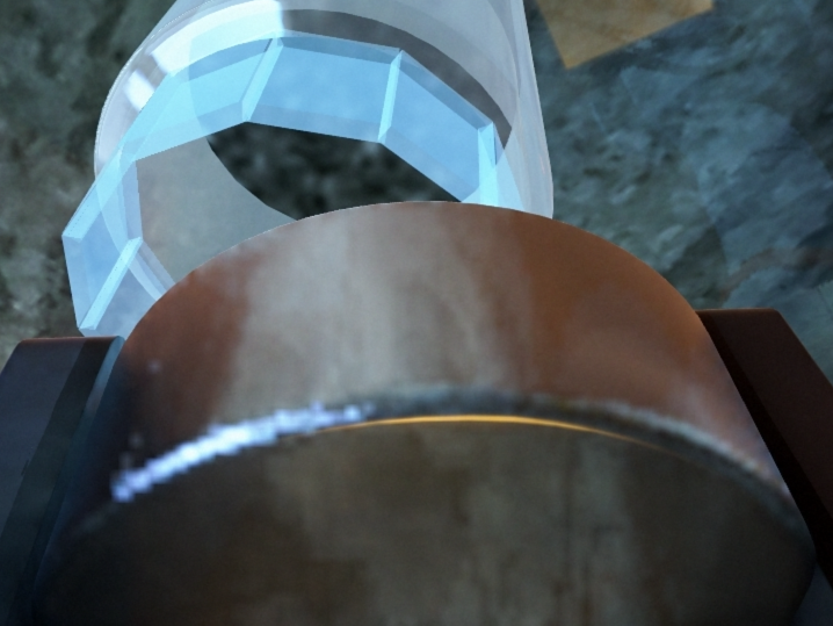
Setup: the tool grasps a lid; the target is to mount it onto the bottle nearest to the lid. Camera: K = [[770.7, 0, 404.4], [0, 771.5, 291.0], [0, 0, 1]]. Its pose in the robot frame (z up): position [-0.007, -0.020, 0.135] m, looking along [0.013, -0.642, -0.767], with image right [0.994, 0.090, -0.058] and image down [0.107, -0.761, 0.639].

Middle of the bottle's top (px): [298, 318]
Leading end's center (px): [415, 450]
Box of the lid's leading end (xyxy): [106, 194, 719, 607]
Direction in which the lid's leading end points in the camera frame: [-0.04, -0.63, 0.78]
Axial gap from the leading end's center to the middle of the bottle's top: 9.9 mm
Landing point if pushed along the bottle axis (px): [421, 354]
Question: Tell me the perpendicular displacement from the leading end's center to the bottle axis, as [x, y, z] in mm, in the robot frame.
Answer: [-10.1, 2.5, 0.0]
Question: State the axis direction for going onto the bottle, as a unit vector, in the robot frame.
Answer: [0.00, 0.00, -1.00]
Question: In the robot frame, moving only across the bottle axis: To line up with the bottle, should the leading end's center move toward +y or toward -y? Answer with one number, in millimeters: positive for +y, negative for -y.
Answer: 2.5
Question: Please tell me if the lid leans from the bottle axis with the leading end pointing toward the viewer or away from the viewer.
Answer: Away
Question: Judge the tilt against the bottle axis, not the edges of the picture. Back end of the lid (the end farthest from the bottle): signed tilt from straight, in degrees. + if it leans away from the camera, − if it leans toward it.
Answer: -2°
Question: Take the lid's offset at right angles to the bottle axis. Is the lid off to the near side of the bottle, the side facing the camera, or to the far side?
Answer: far
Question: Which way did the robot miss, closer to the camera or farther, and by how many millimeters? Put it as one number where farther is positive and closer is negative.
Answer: +2.0 mm
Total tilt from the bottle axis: 6°
